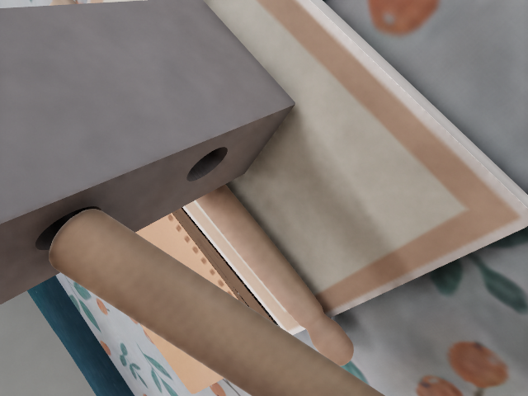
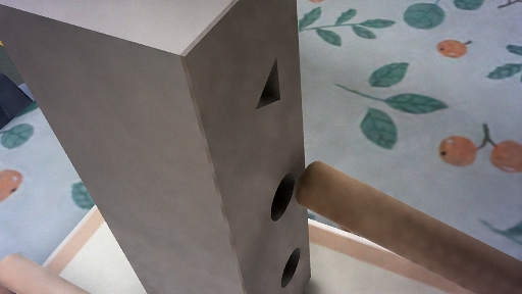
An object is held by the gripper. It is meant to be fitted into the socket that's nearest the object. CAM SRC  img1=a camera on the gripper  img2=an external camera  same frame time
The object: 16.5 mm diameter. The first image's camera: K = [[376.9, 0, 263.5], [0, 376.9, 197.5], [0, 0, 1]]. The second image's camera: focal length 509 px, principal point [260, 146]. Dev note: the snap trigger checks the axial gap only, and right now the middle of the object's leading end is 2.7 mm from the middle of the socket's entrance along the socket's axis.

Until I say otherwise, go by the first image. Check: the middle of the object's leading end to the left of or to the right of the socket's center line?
left

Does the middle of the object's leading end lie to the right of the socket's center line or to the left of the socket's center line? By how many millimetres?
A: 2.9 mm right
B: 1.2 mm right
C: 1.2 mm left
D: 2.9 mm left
C

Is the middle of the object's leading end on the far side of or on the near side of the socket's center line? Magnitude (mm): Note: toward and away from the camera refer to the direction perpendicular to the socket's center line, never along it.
8.1 mm to the near side

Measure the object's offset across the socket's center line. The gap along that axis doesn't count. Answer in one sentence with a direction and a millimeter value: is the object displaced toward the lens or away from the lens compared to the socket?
It is displaced 8.1 mm toward the lens.

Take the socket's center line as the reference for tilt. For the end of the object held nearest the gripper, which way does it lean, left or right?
right

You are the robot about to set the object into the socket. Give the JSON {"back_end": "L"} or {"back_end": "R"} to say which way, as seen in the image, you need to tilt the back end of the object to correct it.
{"back_end": "L"}

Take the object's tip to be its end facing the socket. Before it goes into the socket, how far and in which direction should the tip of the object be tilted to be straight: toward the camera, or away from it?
2° away from the camera

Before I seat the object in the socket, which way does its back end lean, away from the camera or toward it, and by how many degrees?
Away from the camera, by 2 degrees.

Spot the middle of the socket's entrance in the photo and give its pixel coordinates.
[70, 228]

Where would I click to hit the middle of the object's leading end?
[64, 229]

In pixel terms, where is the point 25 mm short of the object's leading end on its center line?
[153, 286]

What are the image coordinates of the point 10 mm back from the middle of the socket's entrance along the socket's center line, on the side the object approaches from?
[92, 258]

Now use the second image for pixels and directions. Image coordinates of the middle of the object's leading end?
[299, 177]

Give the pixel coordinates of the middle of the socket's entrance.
[283, 197]

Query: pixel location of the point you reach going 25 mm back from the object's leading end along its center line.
[365, 211]

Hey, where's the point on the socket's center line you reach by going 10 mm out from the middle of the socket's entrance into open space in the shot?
[309, 207]

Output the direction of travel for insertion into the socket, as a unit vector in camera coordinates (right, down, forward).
[-0.87, -0.30, 0.39]

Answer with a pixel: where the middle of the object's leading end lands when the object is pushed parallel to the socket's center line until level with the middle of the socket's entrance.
[292, 175]

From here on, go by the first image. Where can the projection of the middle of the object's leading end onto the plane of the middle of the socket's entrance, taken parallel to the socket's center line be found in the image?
[58, 220]

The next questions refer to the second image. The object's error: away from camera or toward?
Away from the camera.

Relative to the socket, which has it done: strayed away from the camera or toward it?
away
